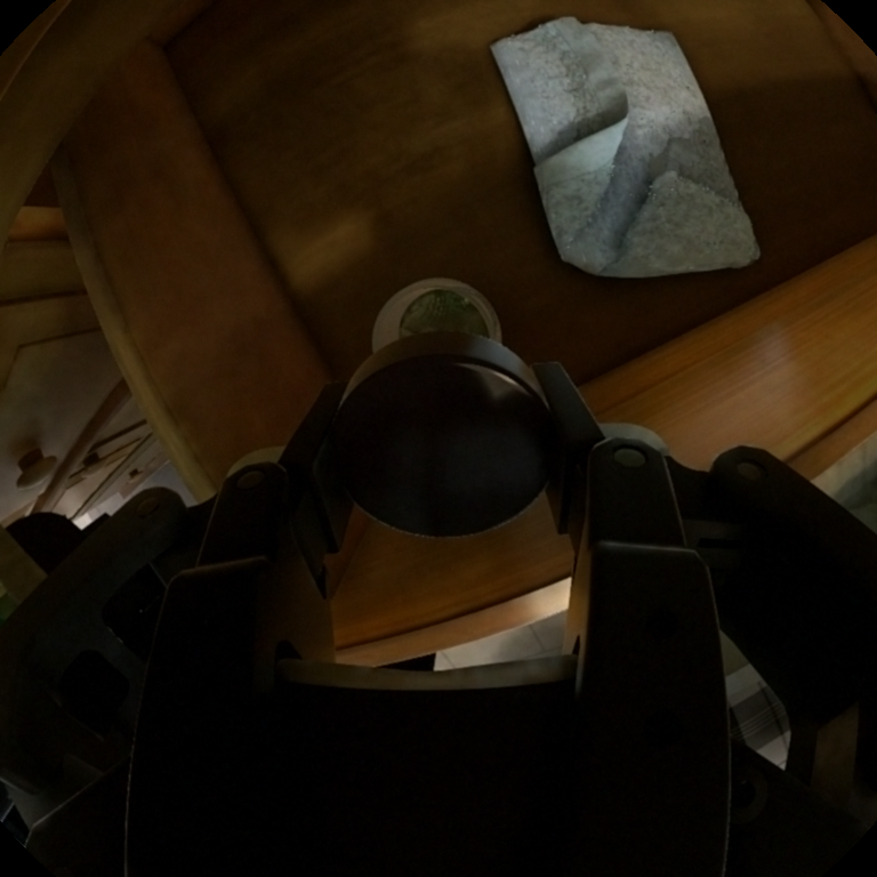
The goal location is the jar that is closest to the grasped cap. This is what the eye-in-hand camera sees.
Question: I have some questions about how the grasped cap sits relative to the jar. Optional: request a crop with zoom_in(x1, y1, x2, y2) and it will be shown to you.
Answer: zoom_in(280, 200, 670, 590)
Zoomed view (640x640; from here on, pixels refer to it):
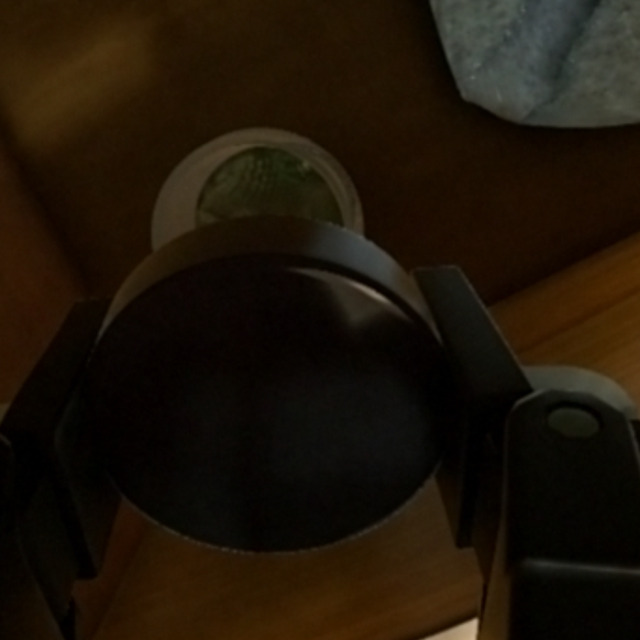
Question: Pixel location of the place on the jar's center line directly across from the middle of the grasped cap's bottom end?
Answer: (213, 270)
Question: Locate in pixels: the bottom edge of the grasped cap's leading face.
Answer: (268, 495)
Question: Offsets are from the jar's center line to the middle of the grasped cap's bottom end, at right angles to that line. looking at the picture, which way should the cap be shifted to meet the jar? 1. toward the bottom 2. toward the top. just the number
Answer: 2
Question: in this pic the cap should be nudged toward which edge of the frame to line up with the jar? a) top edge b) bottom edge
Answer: a
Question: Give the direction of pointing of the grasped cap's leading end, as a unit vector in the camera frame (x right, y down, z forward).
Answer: [0.02, -0.58, 0.81]
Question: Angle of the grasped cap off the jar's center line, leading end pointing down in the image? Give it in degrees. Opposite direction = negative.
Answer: -16
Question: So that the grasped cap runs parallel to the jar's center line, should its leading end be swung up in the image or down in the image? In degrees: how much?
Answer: down, 16 degrees
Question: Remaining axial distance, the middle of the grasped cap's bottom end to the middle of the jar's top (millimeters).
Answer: Can't tell exactly when looking along the axis: about 33 to 46 mm. A side view would settle it.
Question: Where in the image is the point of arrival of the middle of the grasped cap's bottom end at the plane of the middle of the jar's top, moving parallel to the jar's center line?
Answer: (289, 307)
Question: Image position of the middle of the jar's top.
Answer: (252, 236)
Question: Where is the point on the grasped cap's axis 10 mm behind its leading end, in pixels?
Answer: (268, 421)
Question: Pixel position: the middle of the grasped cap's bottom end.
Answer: (269, 373)
